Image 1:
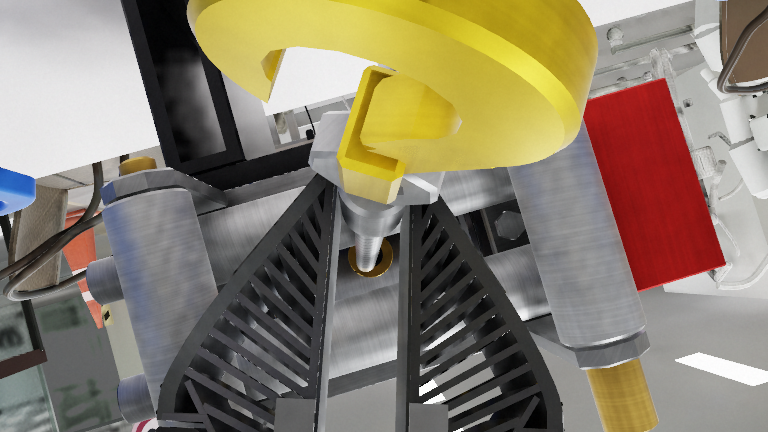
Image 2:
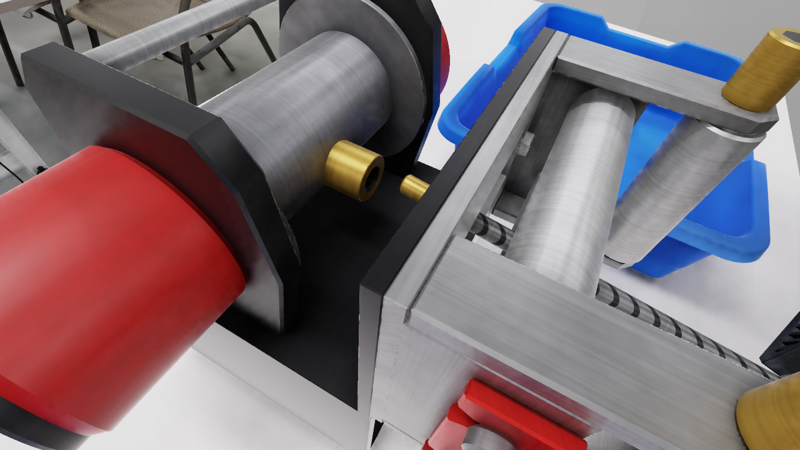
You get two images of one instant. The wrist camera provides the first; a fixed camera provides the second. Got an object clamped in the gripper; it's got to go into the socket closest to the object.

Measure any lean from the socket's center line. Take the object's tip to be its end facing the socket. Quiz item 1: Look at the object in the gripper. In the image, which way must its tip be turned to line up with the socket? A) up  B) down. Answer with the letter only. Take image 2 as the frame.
B
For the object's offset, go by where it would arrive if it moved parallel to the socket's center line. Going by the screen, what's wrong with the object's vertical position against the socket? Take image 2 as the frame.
It's high
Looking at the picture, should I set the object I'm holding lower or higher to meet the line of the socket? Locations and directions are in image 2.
lower
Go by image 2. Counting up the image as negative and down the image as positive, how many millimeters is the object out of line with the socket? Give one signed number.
-3.9 mm
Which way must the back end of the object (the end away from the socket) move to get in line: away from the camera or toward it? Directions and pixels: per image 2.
Toward it
